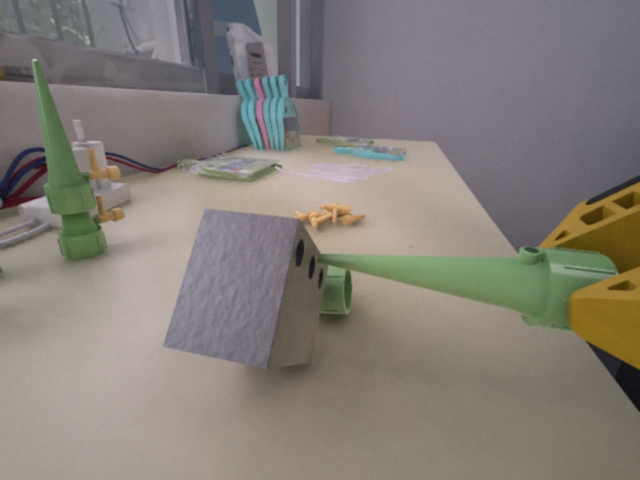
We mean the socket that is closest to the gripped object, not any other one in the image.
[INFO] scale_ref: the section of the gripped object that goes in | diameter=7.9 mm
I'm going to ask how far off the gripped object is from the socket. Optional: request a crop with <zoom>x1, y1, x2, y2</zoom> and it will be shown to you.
<zoom>290, 200, 390, 300</zoom>
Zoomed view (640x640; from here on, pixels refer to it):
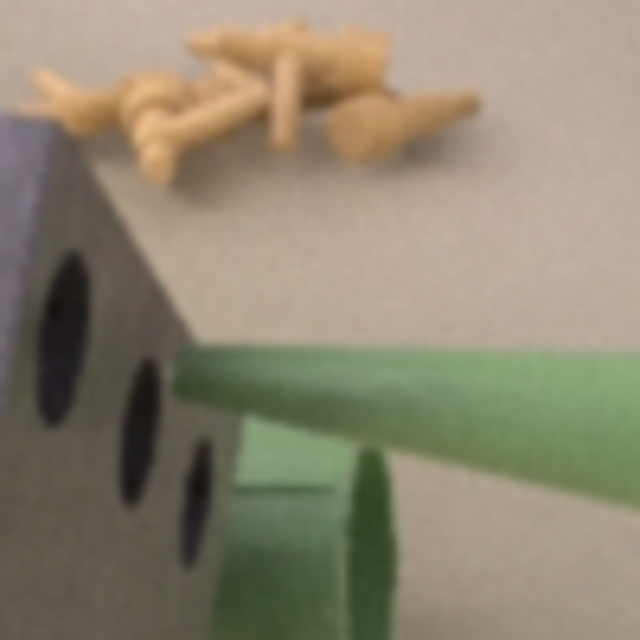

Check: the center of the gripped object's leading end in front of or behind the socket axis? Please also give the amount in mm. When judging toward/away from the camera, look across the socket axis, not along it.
in front, 1.2 mm
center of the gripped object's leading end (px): [166, 369]
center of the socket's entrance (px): [140, 432]
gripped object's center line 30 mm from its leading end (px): [619, 430]
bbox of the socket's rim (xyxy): [118, 356, 160, 509]
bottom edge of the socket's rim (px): [129, 509]
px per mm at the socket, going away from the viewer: 3.4
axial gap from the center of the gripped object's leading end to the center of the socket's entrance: 1.4 mm
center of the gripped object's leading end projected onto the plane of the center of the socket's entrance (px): [145, 366]
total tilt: 0 degrees
